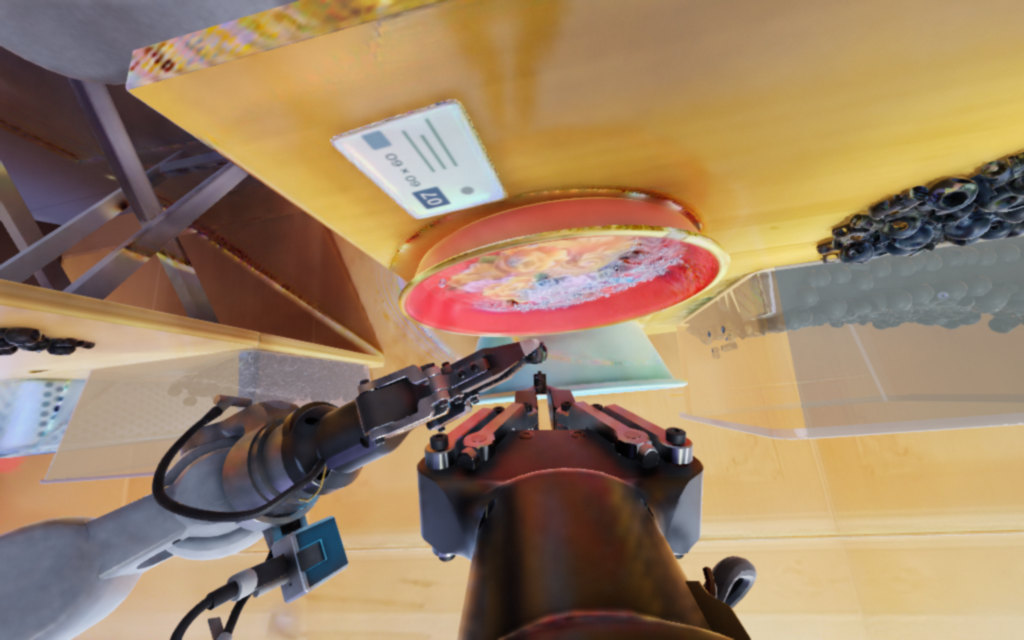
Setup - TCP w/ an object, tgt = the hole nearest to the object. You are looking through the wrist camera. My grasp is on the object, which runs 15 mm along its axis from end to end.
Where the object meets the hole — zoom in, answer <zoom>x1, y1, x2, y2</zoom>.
<zoom>490, 340, 590, 440</zoom>
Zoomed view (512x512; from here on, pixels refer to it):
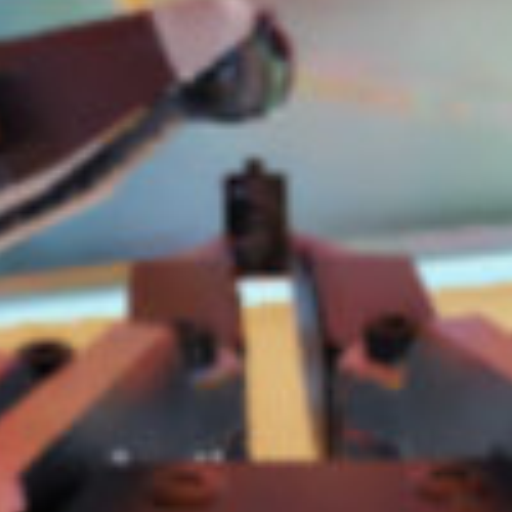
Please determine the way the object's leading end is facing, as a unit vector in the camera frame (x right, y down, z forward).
[-0.03, -0.96, 0.28]
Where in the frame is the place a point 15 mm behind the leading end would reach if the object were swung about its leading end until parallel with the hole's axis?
(266, 278)
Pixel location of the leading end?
(253, 159)
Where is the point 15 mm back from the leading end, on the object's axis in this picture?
(259, 278)
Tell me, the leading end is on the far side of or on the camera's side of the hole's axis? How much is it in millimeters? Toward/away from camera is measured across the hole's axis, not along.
Unclear from this view: probably between 23.0 mm to the camera's side and 4.0 mm to the far side. A closer look or another angle would help.
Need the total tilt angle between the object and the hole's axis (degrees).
4.5°
